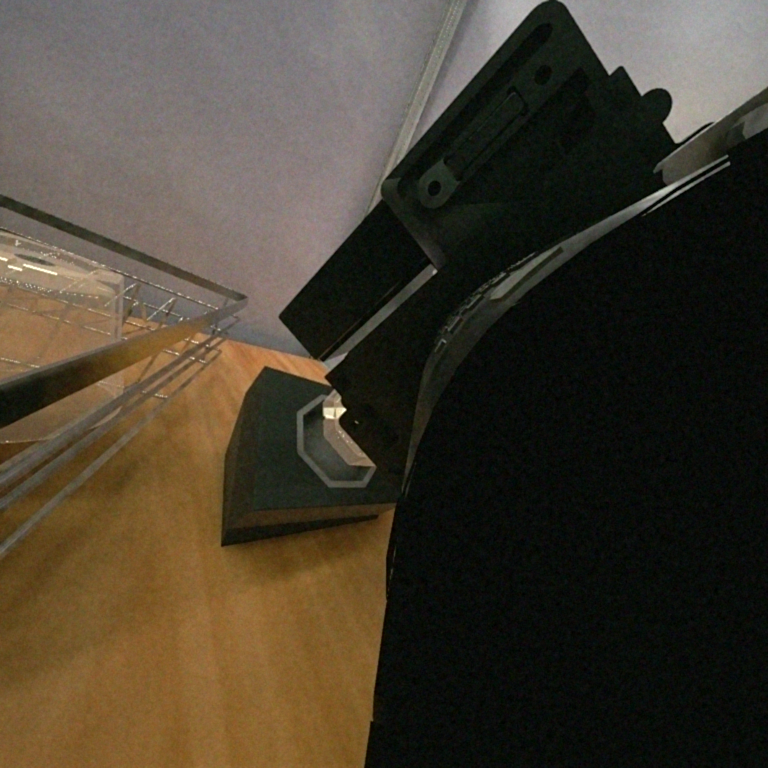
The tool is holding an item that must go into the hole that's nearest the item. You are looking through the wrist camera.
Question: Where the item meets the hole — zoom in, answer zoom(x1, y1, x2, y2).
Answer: zoom(260, 360, 420, 520)
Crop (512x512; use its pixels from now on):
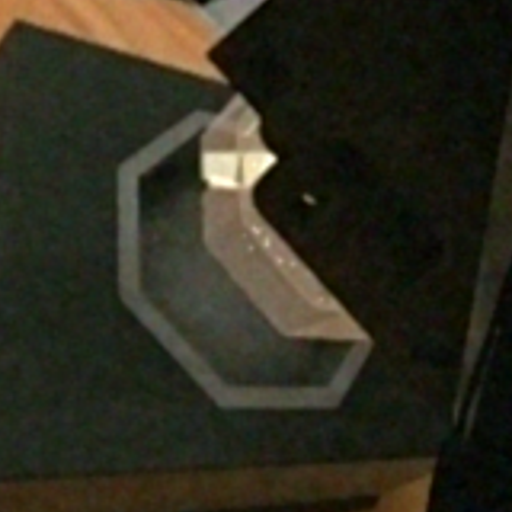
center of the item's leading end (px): x=316, y=209
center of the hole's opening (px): x=263, y=250
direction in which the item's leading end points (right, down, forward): [-0.65, 0.48, 0.59]
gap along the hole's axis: 17.6 mm
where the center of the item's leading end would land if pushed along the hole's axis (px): x=274, y=240
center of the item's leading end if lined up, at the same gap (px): x=305, y=218

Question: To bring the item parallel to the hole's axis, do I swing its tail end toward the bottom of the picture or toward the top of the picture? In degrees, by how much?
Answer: up, 3°

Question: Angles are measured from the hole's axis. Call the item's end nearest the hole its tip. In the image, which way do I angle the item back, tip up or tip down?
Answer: Tip down

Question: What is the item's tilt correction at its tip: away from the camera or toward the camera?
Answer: The tip needs 5° toward the camera.

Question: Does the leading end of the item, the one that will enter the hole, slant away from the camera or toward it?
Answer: away

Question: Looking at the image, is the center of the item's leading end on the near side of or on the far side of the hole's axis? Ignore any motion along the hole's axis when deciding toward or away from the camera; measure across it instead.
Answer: far side

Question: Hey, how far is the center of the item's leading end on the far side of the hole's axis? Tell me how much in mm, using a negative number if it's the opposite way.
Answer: 5.1
